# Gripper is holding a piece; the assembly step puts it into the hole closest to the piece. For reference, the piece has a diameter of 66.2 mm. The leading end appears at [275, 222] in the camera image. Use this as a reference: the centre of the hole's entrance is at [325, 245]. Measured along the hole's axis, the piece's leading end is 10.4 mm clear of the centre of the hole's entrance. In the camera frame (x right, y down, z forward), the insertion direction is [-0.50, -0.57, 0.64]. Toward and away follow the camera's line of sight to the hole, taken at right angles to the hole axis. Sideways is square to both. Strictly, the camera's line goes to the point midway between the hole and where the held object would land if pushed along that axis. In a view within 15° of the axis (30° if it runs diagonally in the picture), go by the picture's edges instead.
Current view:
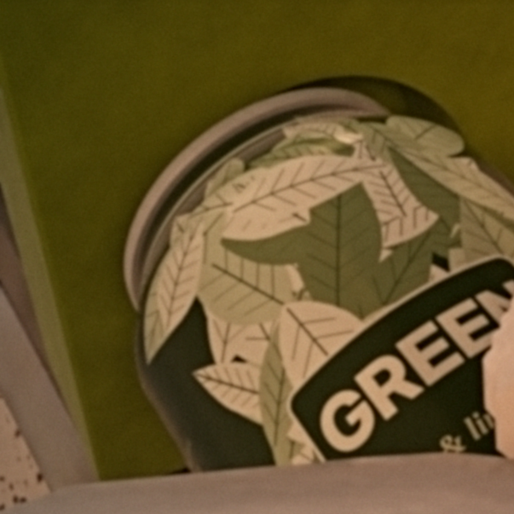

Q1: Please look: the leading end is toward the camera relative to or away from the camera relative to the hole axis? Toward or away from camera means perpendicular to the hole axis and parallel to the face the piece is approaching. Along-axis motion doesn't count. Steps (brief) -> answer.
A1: Leading end at [275, 222], hole at [325, 245]
Gap along the axis ≈ 10.4 mm
Pushed straight in, it lands at [251, 193]
Its miss has a component of 85.7 px toward the camera
Scale that way ≈ 4.19 px/mm
Offset = 85.7 / 4.19 = 20.5 mm
Final answer: Toward
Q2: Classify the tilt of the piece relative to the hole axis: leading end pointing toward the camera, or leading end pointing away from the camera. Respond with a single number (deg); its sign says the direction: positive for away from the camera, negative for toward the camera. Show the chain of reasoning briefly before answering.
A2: If it were straight, the piece would be seen about 39° from end-on
It's seen about 51° from end-on
Its tail end leans 51 - 39 = 12° away from the camera, so its leading end points toward the camera
Final answer: -12
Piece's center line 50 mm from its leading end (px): [441, 434]
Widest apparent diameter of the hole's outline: 360 px
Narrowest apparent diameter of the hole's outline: 273 px
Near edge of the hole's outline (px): [228, 122]
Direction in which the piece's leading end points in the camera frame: [-0.57, -0.68, 0.47]
